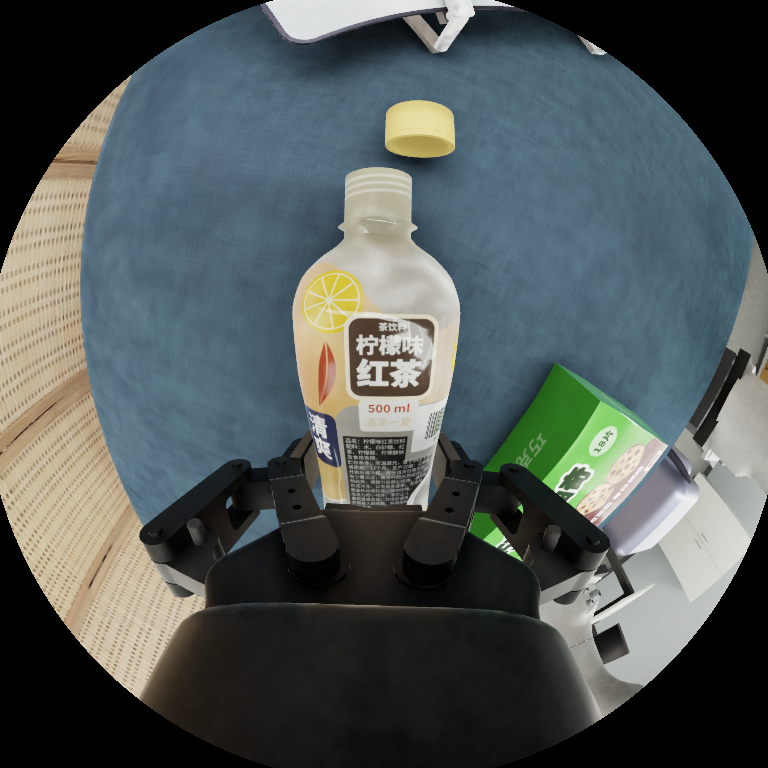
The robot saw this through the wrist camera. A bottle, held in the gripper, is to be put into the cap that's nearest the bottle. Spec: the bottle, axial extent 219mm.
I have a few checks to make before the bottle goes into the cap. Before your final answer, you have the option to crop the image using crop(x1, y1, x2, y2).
crop(170, 120, 520, 470)
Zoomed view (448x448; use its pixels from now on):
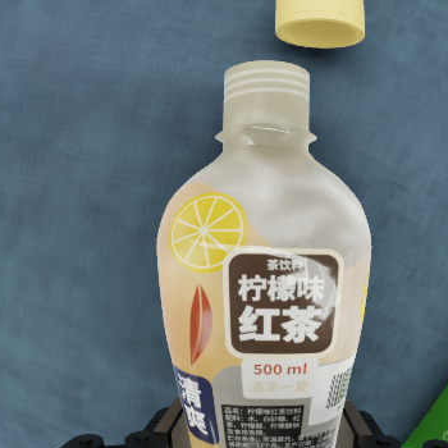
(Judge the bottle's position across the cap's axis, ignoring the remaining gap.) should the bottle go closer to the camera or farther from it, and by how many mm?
farther from the camera, 13.8 mm
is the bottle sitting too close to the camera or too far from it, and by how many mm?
too close to the camera, 13.8 mm
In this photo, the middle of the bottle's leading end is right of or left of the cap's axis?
left
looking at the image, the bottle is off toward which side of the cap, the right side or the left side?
the left side
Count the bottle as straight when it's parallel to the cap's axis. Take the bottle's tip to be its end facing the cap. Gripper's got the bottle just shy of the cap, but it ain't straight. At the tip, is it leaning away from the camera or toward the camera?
Away
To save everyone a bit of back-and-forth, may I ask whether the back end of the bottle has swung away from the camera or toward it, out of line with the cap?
Toward
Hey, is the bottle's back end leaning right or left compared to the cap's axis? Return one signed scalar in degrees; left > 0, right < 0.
-0.1
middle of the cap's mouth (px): [319, 34]
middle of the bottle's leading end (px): [267, 75]
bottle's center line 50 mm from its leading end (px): [264, 229]
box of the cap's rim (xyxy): [281, 20, 358, 46]
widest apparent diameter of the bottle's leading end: 84 px
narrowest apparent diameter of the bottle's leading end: 28 px
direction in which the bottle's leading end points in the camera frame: [0.02, -0.93, -0.37]
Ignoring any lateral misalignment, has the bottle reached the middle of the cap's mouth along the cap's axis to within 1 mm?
no
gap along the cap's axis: 20.8 mm
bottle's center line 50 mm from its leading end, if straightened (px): [265, 228]
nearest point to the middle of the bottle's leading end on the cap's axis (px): [319, 86]
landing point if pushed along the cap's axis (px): [267, 18]
